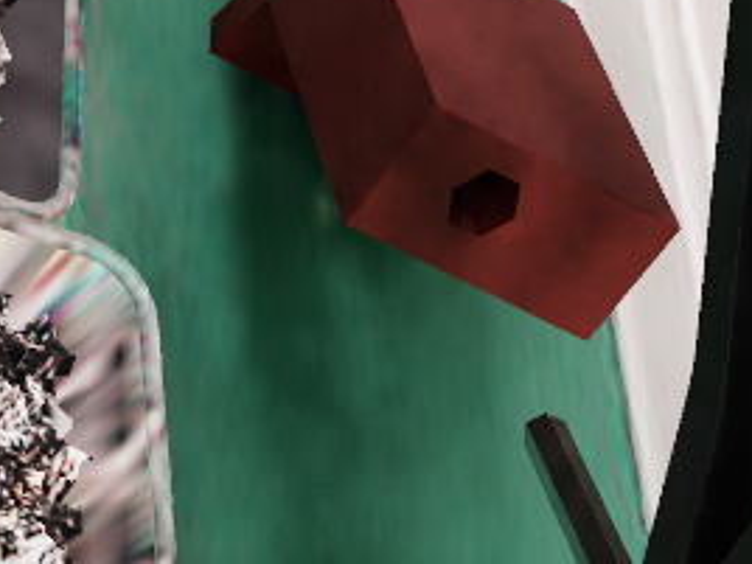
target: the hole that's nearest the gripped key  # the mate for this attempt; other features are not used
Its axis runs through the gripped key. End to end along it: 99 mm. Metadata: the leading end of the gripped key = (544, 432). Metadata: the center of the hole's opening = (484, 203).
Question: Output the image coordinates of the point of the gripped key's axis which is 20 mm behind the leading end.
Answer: (586, 522)
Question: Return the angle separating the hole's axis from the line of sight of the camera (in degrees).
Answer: 37 deg
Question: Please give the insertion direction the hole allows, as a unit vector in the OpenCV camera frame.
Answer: [-0.20, -0.52, 0.83]
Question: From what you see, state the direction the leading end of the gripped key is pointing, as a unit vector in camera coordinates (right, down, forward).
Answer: [-0.18, -0.38, 0.91]
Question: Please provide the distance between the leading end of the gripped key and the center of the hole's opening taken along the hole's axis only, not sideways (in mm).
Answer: 33 mm
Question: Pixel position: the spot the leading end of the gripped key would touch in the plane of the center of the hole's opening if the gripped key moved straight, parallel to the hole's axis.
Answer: (480, 268)
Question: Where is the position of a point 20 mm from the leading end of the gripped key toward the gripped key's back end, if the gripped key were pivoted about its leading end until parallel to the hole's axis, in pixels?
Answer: (588, 546)
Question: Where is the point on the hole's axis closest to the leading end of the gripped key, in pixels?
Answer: (549, 365)
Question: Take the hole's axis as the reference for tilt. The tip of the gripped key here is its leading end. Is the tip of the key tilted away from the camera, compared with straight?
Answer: Yes
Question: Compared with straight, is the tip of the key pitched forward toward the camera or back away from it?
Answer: The tip is pitched back away from the camera.
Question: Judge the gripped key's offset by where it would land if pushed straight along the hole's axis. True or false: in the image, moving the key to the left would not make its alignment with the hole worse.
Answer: False
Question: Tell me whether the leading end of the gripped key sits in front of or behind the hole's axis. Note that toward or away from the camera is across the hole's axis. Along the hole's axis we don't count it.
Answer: Behind
